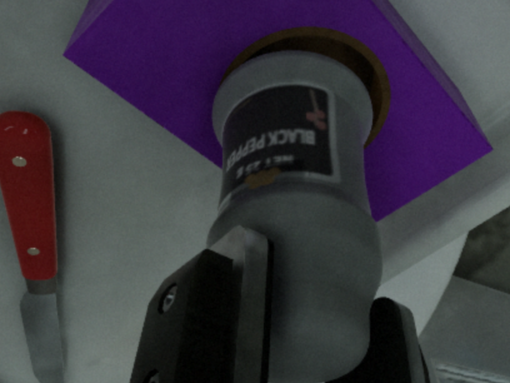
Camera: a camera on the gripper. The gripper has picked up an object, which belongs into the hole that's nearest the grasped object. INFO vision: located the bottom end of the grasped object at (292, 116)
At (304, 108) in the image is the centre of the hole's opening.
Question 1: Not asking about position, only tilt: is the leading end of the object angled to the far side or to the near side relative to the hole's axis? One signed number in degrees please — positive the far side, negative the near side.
-4.3
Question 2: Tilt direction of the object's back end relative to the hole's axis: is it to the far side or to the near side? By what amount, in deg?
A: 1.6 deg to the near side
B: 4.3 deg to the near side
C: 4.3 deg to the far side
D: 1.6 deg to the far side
C
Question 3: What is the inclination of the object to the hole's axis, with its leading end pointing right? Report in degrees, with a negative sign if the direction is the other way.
+4.7
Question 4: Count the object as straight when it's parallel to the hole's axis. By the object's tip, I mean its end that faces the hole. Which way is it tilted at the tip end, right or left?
right
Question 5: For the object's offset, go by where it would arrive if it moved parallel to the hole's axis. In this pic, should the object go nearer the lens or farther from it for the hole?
Farther
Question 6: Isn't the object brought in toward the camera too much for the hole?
Yes
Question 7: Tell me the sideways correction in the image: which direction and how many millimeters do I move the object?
Right, 4 mm
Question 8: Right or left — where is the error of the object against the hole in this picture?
Left
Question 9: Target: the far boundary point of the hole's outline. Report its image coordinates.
(312, 166)
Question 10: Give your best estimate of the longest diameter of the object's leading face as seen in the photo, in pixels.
159
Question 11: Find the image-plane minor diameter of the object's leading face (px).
122
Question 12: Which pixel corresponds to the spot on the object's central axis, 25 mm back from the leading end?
(293, 182)
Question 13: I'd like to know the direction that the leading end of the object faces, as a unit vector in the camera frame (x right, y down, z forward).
[-0.03, -0.74, 0.68]
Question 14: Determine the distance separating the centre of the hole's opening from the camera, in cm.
15.1 cm
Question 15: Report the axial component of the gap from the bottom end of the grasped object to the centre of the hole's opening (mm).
4
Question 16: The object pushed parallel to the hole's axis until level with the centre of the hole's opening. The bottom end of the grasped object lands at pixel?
(291, 107)
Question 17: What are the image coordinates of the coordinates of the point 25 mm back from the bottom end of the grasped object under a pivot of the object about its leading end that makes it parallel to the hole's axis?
(300, 175)
